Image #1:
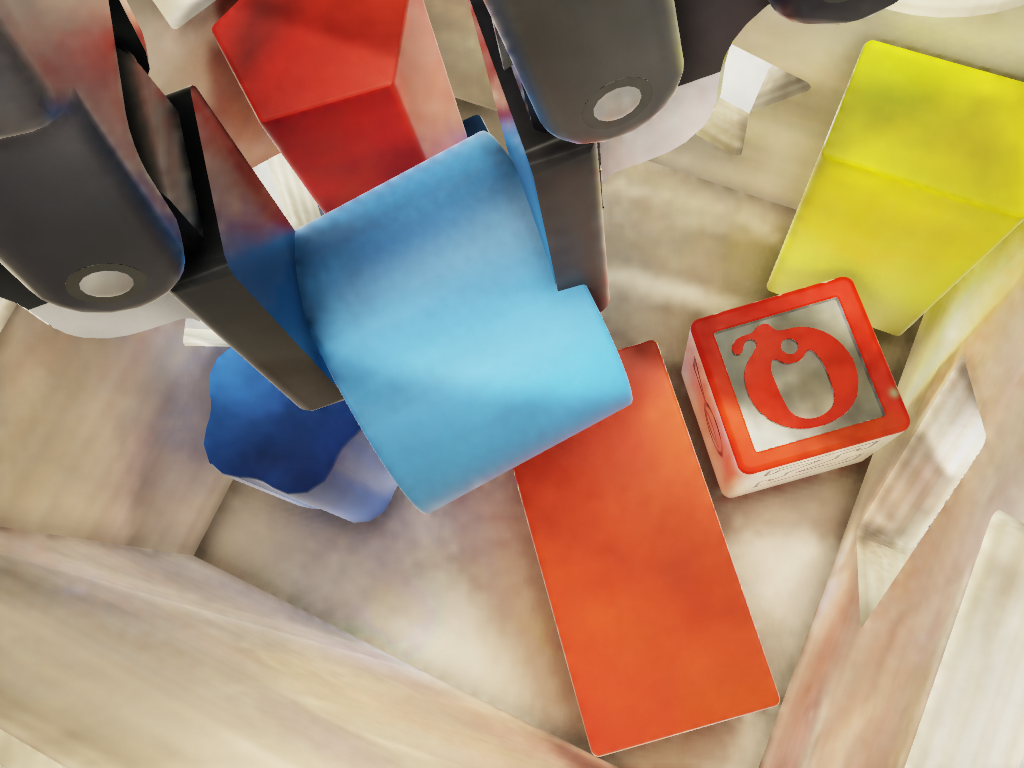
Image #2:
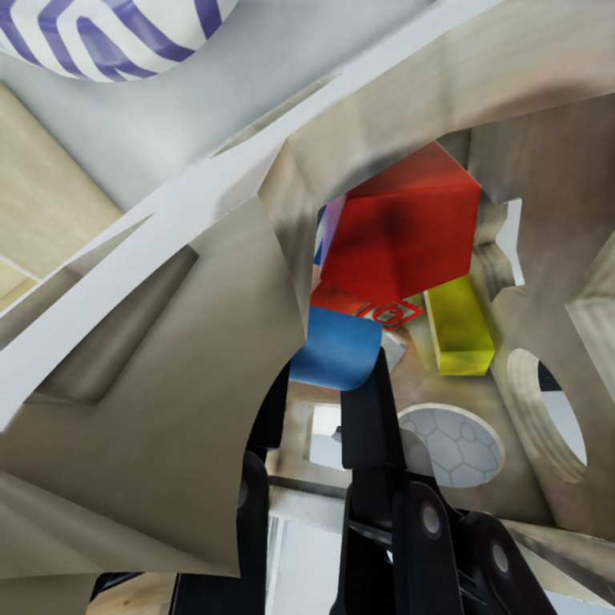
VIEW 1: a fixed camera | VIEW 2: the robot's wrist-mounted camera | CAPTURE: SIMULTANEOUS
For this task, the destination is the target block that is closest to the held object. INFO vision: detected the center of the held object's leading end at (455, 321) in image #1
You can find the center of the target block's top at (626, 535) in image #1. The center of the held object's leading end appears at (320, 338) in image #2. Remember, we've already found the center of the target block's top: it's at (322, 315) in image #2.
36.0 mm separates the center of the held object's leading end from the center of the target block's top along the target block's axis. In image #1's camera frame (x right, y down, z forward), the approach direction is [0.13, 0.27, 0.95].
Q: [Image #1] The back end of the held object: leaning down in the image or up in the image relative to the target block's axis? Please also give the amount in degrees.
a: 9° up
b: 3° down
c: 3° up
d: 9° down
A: b
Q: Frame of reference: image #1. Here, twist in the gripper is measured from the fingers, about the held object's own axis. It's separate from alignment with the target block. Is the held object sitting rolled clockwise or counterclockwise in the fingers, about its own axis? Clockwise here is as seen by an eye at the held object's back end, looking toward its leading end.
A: counterclockwise
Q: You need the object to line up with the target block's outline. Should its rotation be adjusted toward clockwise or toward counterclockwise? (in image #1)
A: It should be adjusted toward clockwise.
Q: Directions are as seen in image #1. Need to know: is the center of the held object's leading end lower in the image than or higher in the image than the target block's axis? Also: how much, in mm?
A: higher, 25 mm
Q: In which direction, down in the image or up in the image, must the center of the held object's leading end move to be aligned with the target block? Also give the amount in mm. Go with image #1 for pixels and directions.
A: down, 25 mm
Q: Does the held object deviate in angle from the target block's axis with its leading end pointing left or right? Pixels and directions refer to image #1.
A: left
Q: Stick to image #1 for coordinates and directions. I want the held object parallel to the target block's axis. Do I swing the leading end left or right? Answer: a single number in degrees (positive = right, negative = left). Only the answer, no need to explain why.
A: 2
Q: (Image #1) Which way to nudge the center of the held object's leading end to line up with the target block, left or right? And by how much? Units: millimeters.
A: right, 22 mm
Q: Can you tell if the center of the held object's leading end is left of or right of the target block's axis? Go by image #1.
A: left
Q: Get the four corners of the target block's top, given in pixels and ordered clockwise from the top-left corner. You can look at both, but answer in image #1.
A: (488, 386), (656, 335), (785, 706), (592, 760)
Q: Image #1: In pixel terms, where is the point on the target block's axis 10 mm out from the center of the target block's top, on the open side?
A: (626, 528)
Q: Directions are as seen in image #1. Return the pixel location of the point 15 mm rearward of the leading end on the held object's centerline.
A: (435, 285)
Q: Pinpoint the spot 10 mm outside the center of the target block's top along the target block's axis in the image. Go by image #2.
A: (321, 328)
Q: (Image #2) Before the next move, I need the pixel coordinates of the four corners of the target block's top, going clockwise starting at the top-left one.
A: (325, 274), (374, 296), (320, 342), (283, 329)
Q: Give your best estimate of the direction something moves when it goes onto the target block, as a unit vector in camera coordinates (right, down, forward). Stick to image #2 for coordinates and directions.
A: [0.11, -0.78, 0.61]
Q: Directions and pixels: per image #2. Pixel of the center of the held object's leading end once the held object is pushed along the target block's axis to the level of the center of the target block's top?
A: (326, 277)
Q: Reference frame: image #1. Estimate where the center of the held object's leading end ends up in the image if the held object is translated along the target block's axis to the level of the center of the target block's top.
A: (495, 392)
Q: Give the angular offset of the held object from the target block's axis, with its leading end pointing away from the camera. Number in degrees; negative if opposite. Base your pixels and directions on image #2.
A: -4
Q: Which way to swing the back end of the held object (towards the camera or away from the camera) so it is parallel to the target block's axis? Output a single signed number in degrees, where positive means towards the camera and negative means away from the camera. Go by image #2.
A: 4
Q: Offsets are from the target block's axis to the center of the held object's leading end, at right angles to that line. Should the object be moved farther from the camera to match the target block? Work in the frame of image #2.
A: Yes
